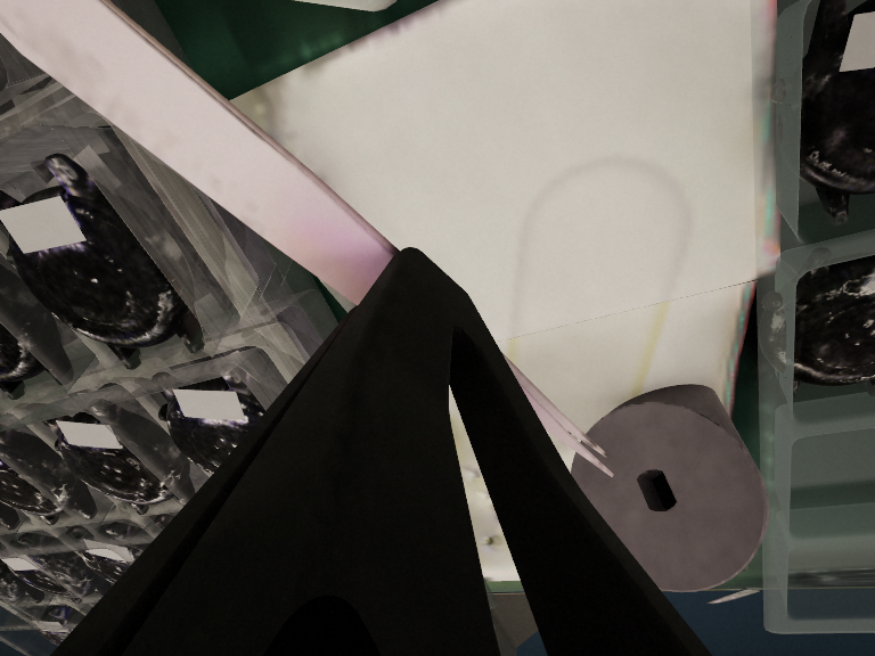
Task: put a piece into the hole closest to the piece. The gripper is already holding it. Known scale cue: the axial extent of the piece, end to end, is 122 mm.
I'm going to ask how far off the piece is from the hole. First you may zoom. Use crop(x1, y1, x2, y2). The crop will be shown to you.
crop(540, 380, 700, 540)
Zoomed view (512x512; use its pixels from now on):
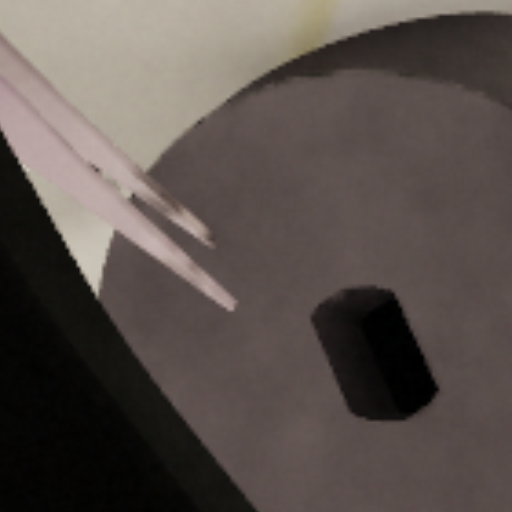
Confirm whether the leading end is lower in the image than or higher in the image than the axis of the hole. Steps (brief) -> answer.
Leading end at (221, 272), hole at (372, 353)
Gap along the axis ≈ 16.3 mm
Pushed straight in, it lands at (280, 284)
Its miss has a component of 72.0 px up in the image
Scale that way ≈ 13.43 px/mm
Offset = 72.0 / 13.43 = 5.4 mm
Answer: higher
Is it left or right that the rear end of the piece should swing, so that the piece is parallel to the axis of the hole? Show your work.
Leading end at (221, 272)
20 mm back along its center line: (73, 154)
If it were straight, that would be at (125, 252)
The difference has a component of 48.9 px left
At about 15.25 px/mm, that's 48.9 / 15.25 = 3.2 mm
Its rear end leans asin(3.2 / 20) = 9° that way, so its leading end points right
Answer: right
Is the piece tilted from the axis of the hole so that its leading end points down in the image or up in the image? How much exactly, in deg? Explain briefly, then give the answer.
Leading end at (221, 272)
20 mm back along its center line: (73, 154)
If it were straight, that would be at (125, 252)
The difference has a component of 104.6 px up in the image
At about 16.11 px/mm, that's 104.6 / 16.11 = 6.5 mm
Its rear end leans asin(6.5 / 20) = 19° that way, so its leading end points down in the image
Answer: down, 19 deg
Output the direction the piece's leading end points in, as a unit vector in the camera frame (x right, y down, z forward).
[0.68, 0.54, 0.50]
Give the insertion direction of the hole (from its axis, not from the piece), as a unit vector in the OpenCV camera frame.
[0.59, 0.29, 0.76]
